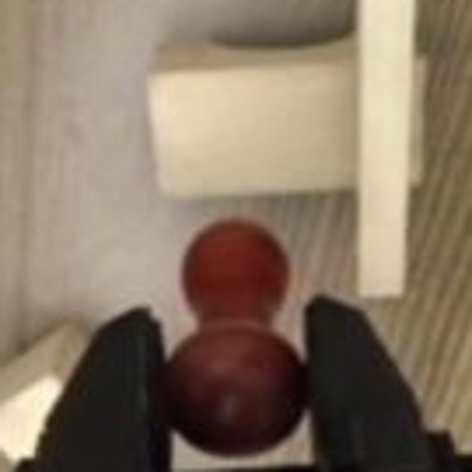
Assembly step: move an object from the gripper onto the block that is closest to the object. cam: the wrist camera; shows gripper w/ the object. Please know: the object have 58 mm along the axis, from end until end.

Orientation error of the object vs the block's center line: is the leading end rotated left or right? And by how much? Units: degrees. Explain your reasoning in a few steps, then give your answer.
Leading end at (235, 259)
50 mm back along its center line: (235, 398)
If it were straight, that would be at (230, 383)
The difference has a component of 5.7 px right
At about 5.46 px/mm, that's 5.7 / 5.46 = 1.0 mm
Its back end leans asin(1.0 / 50) = 1° that way, so its leading end points left
Answer: left, 1 degree
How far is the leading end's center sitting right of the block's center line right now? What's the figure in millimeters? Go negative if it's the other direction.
-2.9
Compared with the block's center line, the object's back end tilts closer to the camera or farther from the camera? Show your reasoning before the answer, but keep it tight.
Leading end at (235, 259)
50 mm back along its center line: (235, 398)
If it were straight, that would be at (230, 383)
The difference has a component of 15.6 px farther from the camera
At about 4.49 px/mm, that's 15.6 / 4.49 = 3.5 mm
Its back end leans asin(3.5 / 50) = 4° that way, so its leading end points closer to the camera
Answer: farther
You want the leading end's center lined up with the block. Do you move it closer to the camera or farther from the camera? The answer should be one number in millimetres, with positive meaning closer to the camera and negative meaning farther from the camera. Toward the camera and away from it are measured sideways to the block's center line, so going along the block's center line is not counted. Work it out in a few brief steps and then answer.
Leading end at (235, 259), block at (252, 133)
Gap along the axis ≈ 9.3 mm
Pushed straight on, it lands at (236, 242)
Its miss has a component of 108.7 px farther from the camera
Scale that way ≈ 4.04 px/mm
Offset = 108.7 / 4.04 = 26.9 mm
Answer: 26.9
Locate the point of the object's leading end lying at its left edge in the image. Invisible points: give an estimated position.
(185, 258)
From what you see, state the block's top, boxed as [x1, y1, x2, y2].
[145, 61, 353, 200]
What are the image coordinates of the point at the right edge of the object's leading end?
(285, 260)
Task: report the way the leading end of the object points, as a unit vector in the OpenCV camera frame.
[0.01, -0.56, 0.83]
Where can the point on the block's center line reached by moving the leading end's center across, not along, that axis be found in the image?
(252, 148)
